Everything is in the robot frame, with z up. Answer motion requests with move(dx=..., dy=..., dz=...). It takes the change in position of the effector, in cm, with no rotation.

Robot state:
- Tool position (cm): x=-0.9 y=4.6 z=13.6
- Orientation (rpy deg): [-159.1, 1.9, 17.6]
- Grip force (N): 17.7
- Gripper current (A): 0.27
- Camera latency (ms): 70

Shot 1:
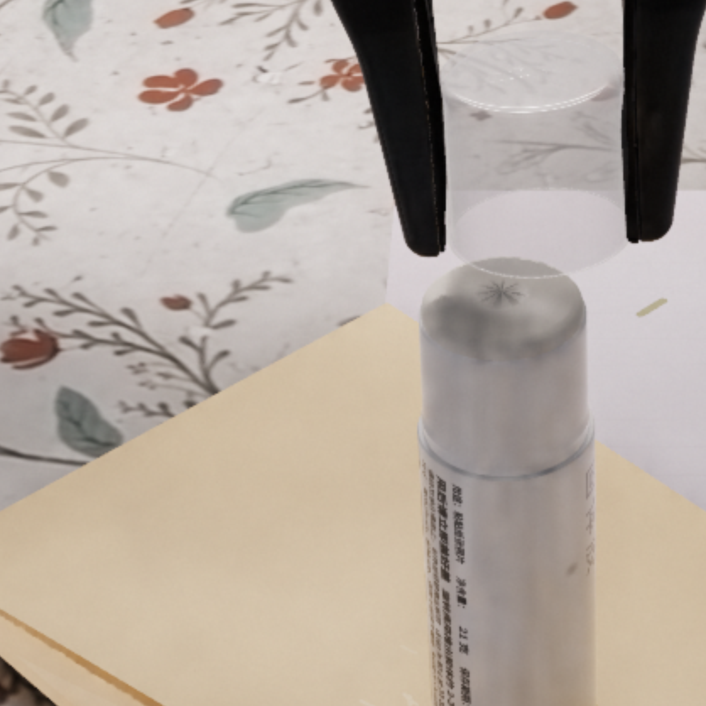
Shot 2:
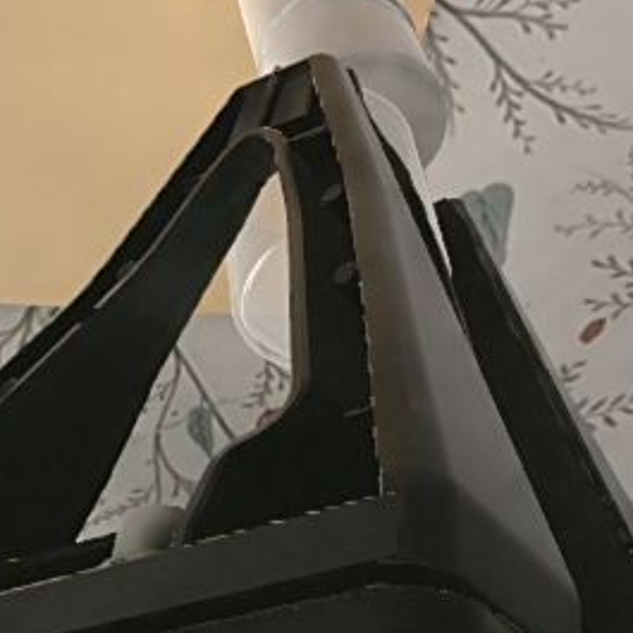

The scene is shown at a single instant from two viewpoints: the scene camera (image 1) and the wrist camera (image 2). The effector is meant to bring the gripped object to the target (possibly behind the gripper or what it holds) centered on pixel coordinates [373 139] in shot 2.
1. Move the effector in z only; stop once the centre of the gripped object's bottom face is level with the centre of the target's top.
move(dx=0.0, dy=0.0, dz=-0.5)
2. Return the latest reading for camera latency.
70 ms
